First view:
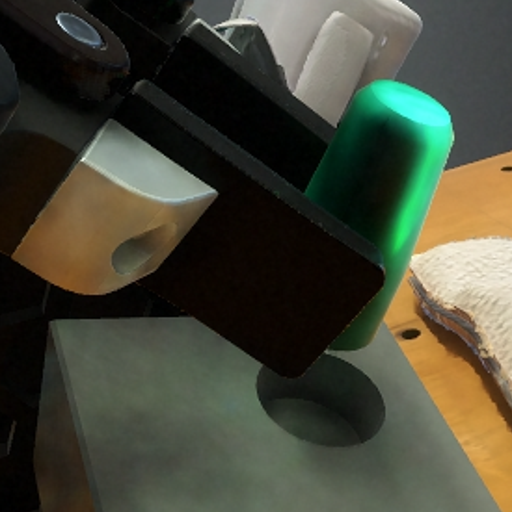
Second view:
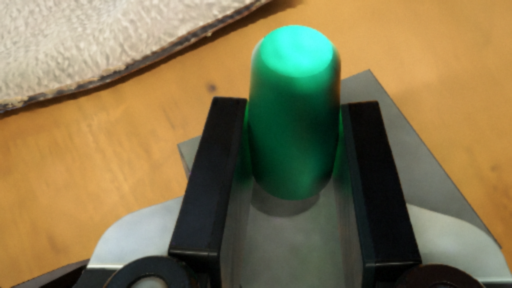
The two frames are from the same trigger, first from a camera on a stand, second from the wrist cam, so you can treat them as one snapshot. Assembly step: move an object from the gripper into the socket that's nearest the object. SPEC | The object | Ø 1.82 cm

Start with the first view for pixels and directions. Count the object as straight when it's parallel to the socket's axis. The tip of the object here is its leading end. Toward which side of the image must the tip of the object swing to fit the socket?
Right

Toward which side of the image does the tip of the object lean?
Left

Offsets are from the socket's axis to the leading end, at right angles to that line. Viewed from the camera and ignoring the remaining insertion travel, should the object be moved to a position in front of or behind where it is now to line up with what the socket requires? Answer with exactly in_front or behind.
behind

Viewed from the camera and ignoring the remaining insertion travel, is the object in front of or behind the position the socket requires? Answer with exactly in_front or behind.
in_front

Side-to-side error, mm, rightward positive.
-5 mm

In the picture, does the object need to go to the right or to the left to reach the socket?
It needs to go to the right.
